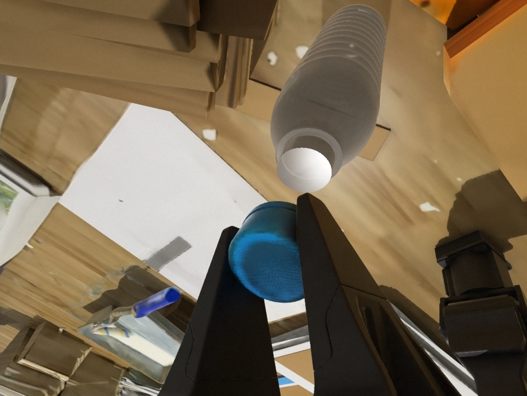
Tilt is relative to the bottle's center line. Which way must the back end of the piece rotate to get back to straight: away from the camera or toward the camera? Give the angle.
Away from the camera, 9°

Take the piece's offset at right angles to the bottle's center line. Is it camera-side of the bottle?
Yes.

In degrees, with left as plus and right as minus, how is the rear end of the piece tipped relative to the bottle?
+7°

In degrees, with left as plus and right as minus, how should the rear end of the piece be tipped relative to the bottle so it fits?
-7°

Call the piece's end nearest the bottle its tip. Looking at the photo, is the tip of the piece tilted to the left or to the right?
To the right.
